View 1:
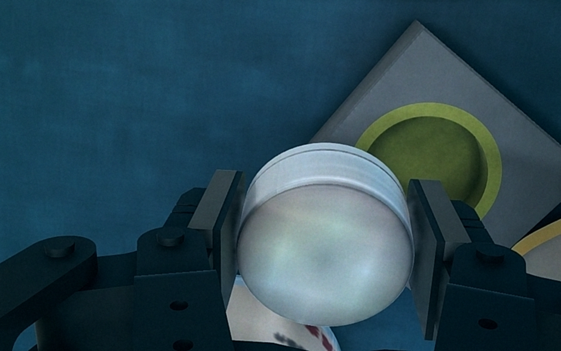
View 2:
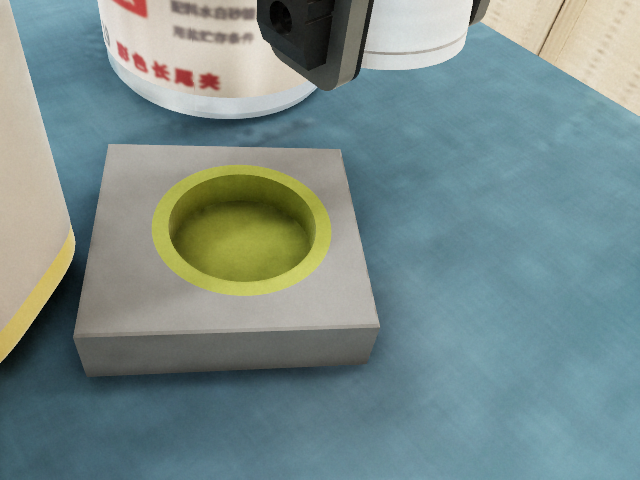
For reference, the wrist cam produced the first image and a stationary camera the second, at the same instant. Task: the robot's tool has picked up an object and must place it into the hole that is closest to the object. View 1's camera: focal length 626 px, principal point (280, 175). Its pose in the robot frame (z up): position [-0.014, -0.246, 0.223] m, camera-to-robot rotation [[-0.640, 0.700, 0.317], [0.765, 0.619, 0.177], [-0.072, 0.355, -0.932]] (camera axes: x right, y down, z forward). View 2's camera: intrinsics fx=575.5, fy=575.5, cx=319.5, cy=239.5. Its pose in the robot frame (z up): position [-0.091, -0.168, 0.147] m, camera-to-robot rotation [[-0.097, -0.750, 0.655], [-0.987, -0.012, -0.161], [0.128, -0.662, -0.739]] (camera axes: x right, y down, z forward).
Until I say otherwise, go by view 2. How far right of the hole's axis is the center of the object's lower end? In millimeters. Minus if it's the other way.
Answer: 28.1
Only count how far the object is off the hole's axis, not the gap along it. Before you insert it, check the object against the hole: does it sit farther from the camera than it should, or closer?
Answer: Farther
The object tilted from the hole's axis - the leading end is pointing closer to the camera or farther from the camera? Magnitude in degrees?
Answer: closer, 5.2°
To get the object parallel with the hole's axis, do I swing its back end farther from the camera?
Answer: no
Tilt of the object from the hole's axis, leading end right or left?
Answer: right
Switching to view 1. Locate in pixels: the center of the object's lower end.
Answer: (325, 215)
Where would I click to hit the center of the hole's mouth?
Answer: (423, 176)
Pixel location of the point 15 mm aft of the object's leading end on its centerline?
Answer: (324, 251)
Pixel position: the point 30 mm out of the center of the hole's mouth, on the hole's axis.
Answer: (438, 214)
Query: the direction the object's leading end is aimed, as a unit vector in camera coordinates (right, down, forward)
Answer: [0.07, -0.48, 0.87]
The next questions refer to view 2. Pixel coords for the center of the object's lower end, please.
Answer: (379, 31)
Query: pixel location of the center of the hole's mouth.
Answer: (243, 223)
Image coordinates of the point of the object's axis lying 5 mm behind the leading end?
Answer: (381, 10)
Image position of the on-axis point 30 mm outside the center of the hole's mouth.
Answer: (247, 140)
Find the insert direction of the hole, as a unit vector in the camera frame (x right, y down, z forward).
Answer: [-0.13, 0.66, 0.74]
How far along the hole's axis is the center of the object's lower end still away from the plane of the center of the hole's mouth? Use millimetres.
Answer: 53.6 mm
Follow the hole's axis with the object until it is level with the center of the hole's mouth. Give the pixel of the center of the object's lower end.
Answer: (343, 192)
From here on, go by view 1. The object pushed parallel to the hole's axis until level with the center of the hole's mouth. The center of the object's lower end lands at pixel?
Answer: (326, 148)
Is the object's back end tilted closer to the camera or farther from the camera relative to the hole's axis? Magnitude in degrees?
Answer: farther, 7.6°
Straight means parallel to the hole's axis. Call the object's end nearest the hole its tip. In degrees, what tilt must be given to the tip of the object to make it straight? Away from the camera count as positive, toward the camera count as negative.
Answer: +7.6°
